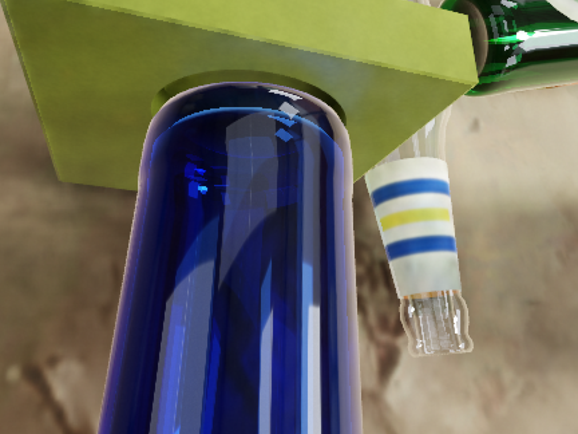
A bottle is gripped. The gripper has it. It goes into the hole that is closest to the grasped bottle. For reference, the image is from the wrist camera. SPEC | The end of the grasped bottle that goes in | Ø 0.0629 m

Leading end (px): [251, 124]
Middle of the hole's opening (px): [249, 122]
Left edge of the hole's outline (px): [151, 114]
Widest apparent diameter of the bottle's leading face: 178 px
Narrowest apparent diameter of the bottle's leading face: 82 px
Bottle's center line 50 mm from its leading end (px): [241, 288]
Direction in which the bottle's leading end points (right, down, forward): [0.02, -0.88, 0.47]
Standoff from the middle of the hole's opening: 5.0 mm
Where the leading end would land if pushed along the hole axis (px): [252, 111]
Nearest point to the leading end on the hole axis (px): [248, 136]
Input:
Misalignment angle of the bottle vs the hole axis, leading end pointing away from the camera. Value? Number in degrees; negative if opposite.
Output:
+0.7
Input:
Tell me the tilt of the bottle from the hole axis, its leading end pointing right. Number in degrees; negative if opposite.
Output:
-1.0
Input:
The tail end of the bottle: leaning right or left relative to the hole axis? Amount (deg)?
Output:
Right, 1.0°
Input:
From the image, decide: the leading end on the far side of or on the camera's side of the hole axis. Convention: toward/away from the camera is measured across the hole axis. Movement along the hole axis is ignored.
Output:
Camera's side
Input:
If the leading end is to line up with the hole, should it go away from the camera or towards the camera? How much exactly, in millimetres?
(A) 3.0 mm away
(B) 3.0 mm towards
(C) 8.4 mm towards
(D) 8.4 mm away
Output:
D
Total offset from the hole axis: 8.4 mm
